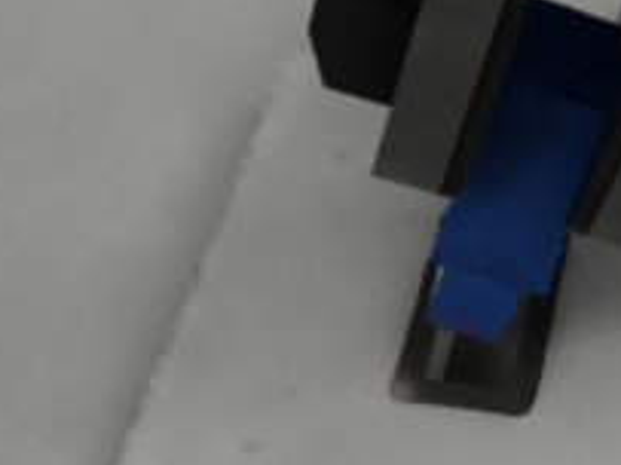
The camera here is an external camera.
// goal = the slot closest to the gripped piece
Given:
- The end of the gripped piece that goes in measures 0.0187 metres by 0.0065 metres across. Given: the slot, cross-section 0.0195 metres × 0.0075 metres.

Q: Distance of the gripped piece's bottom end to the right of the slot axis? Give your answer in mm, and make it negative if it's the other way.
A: -0.6

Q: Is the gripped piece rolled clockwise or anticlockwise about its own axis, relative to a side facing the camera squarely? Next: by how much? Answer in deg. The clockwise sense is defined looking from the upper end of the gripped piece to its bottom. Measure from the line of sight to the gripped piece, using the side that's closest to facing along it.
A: Anticlockwise, 6°

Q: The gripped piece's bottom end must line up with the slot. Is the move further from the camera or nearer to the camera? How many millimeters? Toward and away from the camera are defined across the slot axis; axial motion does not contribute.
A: Nearer, 2.0 mm

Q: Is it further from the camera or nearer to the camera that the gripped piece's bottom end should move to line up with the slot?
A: Nearer
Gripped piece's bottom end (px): (483, 248)
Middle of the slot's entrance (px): (489, 293)
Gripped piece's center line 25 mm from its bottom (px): (560, 61)
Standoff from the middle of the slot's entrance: 3.9 mm
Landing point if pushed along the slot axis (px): (483, 274)
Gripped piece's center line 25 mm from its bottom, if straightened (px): (484, 52)
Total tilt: 13°
